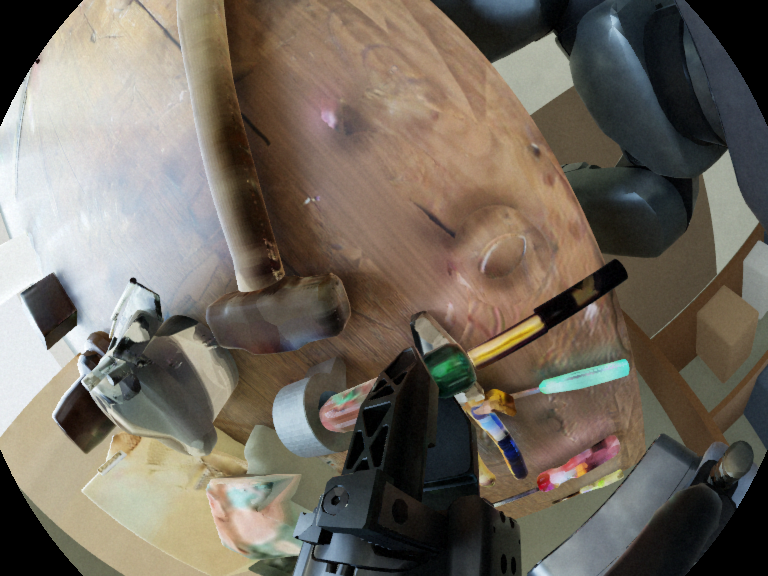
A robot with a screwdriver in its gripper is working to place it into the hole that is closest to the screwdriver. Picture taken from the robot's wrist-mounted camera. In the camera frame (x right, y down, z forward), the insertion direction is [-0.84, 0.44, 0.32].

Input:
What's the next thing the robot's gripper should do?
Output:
Tilt the screwdriver's back end 3 degrees toward the bottom of the picture and 2 degrees toward the viewer, pivoting on its leading end. Move the screwdriver 3.0 mm toward the top of the picture and 12.9 mm away from the viewer. Then push it straight in.
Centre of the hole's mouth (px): (334, 411)
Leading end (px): (328, 418)
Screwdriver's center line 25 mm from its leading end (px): (364, 405)
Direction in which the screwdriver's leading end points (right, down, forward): [-0.83, 0.48, 0.27]
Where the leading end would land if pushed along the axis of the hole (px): (322, 419)
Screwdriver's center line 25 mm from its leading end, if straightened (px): (364, 407)
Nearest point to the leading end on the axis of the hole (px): (339, 409)
